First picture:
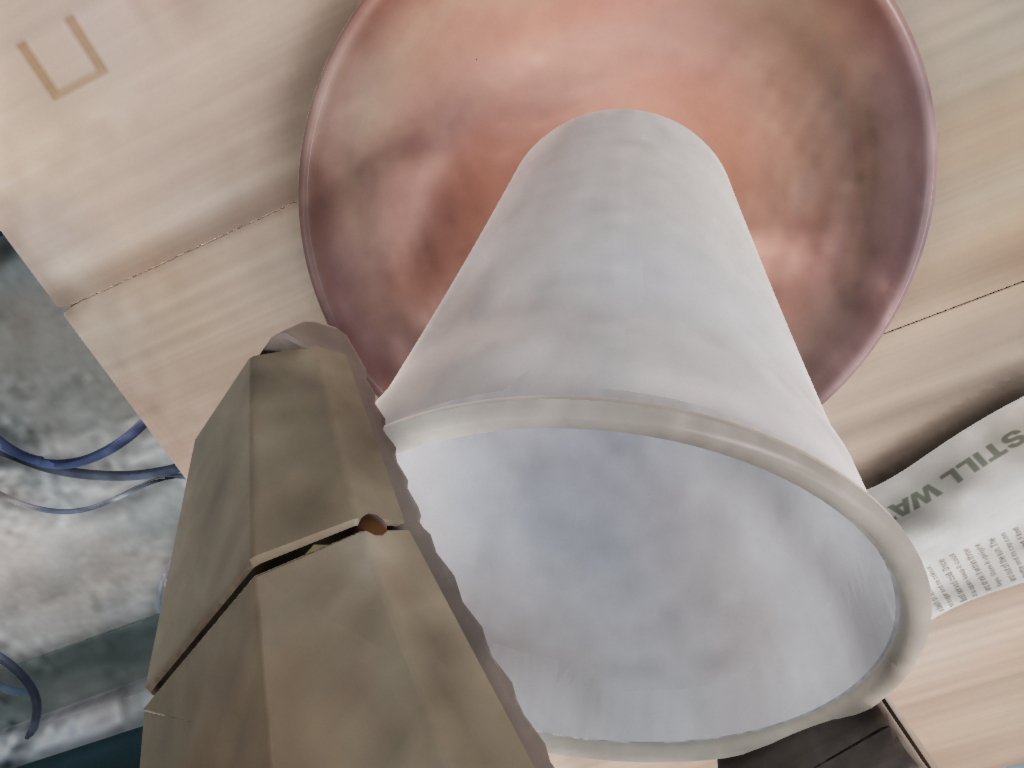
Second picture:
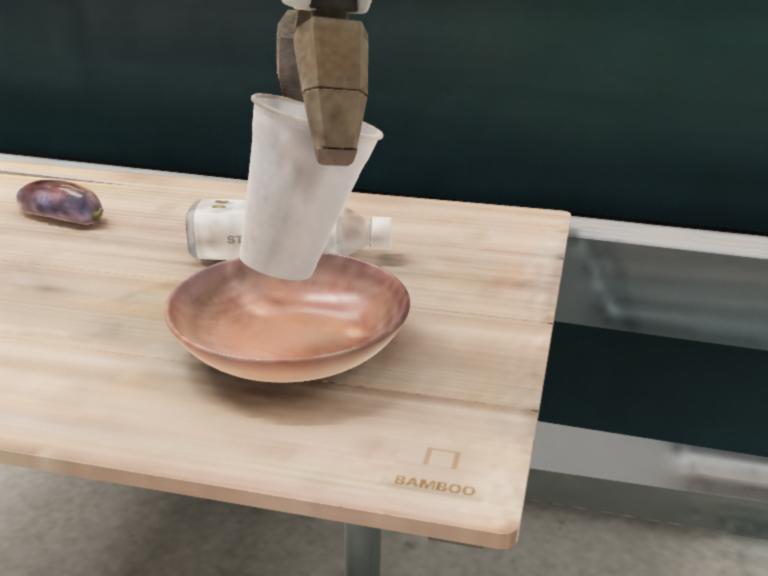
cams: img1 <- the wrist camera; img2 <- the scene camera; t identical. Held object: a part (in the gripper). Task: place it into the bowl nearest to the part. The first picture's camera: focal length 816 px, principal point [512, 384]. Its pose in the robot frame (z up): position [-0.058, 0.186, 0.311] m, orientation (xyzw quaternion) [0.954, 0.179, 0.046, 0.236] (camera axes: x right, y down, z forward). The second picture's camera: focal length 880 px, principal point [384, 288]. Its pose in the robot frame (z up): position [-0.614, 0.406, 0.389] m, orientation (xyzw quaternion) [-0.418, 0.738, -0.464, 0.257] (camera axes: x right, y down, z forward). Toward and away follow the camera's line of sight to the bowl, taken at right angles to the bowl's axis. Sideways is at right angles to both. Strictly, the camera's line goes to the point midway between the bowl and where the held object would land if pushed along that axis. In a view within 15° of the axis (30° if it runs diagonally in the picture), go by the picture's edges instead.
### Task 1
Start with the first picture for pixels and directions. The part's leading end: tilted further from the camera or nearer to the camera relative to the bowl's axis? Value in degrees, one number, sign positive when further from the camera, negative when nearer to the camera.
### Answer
-12
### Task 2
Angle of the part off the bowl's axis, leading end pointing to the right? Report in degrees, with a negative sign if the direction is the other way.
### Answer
14
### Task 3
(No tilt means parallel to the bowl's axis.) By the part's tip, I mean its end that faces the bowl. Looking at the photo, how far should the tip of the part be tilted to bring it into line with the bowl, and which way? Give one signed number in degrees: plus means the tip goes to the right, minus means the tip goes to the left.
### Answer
-14°
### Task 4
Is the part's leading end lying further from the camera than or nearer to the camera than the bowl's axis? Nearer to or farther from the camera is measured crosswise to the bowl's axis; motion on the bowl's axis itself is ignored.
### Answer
nearer
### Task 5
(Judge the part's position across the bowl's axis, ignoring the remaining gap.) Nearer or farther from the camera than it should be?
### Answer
nearer
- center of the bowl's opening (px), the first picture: [615, 232]
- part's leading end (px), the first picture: [618, 211]
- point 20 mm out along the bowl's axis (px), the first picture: [622, 252]
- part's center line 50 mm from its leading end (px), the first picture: [609, 327]
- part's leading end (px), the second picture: [275, 265]
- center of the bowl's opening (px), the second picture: [288, 298]
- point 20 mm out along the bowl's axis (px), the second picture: [287, 277]
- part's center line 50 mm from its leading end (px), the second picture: [291, 208]
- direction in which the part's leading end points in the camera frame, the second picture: [-0.29, 0.91, 0.29]
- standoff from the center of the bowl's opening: 38.8 mm
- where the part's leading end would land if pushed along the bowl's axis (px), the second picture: [277, 307]
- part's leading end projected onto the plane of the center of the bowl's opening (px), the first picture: [603, 177]
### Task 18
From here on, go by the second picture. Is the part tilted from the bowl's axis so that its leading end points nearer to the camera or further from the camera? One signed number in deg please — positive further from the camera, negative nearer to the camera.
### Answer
-6
